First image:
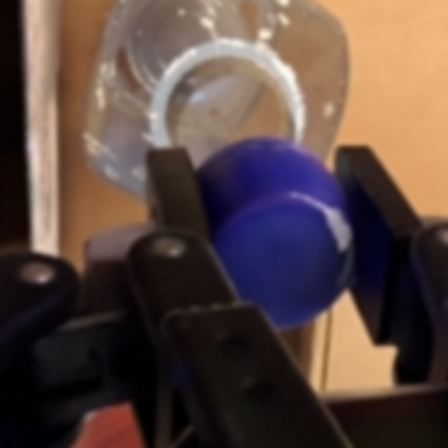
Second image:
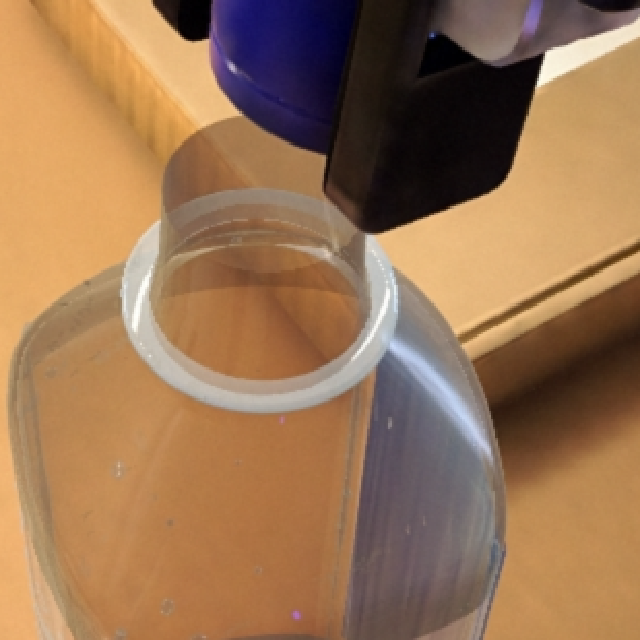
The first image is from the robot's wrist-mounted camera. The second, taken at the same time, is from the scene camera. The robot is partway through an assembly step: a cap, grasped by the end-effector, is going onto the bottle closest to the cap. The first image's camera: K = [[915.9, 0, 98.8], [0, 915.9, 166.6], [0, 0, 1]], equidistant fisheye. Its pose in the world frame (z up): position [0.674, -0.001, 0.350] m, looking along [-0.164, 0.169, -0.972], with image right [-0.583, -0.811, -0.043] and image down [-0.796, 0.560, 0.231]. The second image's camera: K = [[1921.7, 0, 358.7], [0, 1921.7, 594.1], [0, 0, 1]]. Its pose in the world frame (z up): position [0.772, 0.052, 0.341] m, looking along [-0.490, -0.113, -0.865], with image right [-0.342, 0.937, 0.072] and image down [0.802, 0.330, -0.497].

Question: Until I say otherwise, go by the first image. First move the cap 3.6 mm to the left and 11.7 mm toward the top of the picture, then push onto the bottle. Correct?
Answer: Not yet. Tilt the cap's rear end 4° to the left and 13° toward the top of the picture, pivoting on its leading end. Then make that move, and guide it straight on.
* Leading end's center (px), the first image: (257, 205)
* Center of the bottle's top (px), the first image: (236, 136)
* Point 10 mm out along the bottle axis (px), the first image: (242, 146)
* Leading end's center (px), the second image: (338, 81)
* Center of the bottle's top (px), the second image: (265, 190)
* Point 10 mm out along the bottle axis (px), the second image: (268, 126)
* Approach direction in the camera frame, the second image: [-0.07, 0.50, 0.86]
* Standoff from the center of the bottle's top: 7.5 mm
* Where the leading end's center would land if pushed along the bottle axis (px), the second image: (334, 129)
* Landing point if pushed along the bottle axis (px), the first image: (252, 194)
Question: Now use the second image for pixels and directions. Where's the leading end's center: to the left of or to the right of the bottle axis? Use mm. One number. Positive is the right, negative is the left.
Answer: 7.3
